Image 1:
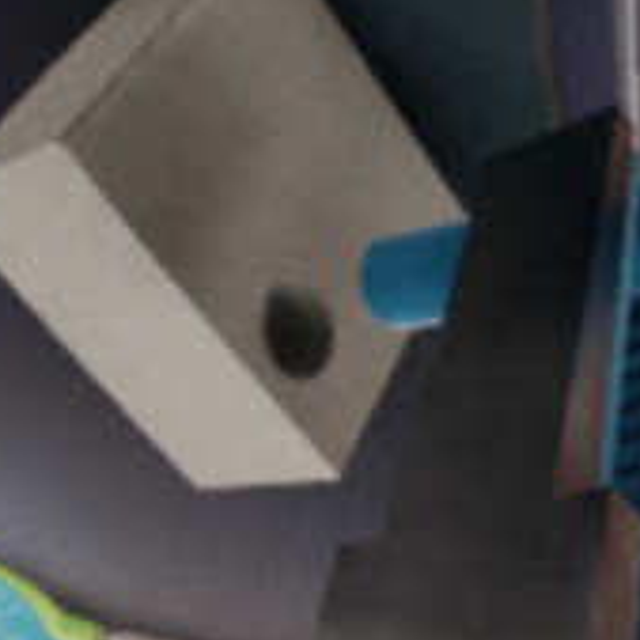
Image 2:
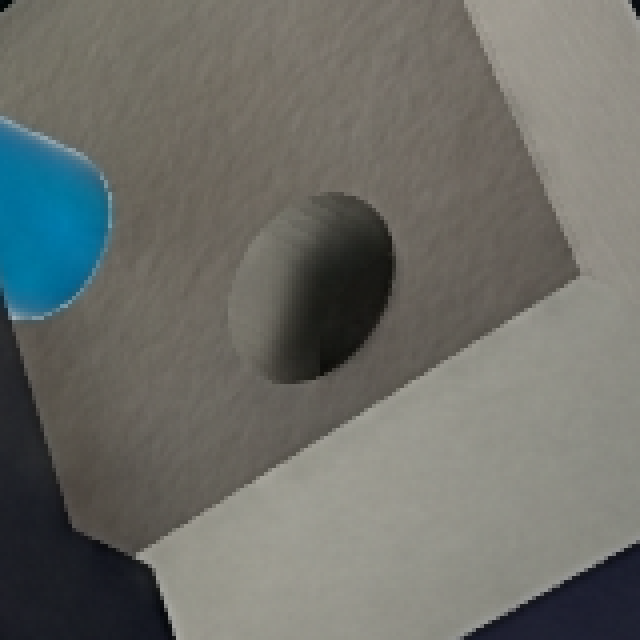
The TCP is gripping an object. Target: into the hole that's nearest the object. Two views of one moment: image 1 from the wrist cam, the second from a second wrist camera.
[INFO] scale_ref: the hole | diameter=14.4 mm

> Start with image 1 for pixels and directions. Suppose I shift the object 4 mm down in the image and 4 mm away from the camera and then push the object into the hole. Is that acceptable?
No. Tilt the object's tail end 4° away from the camera, pivoting on its leading end. Then make that move, and push it straight in.
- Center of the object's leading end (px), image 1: x=390, y=282
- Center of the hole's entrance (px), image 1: x=298, y=329
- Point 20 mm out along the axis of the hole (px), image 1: x=410, y=308
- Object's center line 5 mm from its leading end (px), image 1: x=420, y=277
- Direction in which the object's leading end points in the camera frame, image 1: [-0.78, 0.14, 0.61]
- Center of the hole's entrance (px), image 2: x=308, y=287
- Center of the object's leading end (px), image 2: x=47, y=235
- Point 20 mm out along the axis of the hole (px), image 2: x=116, y=182
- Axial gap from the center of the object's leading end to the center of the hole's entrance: 21 mm
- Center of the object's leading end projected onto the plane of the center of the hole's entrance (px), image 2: x=252, y=342
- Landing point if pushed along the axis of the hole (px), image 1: x=272, y=306
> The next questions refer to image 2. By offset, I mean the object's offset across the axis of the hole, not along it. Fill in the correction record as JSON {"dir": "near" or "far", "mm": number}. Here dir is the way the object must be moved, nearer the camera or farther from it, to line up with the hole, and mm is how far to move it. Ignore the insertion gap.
{"dir": "near", "mm": 2}
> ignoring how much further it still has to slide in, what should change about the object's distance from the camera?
make it closer
